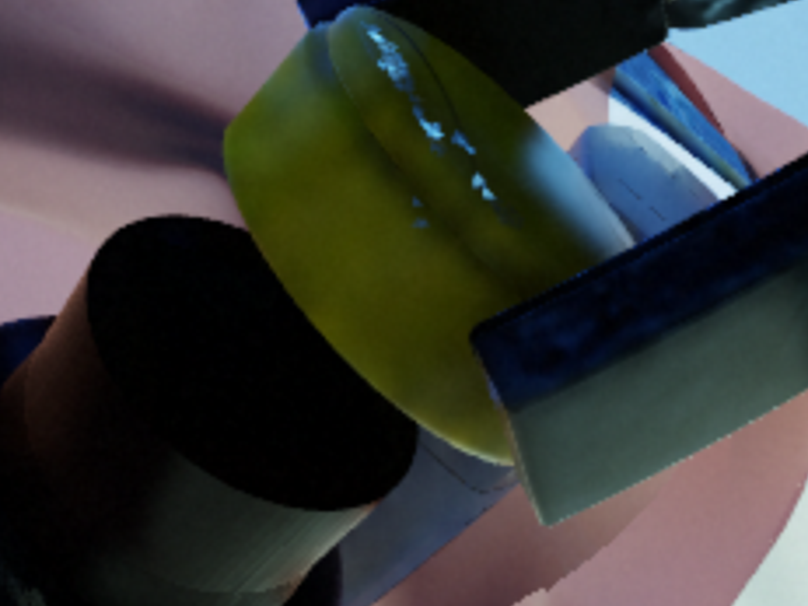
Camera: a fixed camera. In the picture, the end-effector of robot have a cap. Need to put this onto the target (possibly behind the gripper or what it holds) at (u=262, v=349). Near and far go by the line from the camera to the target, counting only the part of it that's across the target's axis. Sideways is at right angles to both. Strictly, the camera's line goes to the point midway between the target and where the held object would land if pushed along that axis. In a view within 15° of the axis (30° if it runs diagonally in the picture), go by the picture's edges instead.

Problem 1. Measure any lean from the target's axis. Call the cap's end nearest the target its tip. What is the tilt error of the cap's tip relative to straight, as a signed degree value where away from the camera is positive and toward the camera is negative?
-9°
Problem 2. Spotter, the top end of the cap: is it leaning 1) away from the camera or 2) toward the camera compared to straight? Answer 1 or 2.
1
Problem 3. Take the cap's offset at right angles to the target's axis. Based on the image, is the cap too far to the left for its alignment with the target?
No
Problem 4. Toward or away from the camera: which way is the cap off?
Away from the camera
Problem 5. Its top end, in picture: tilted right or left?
right
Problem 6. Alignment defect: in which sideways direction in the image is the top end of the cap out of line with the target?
Right
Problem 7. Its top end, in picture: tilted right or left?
right
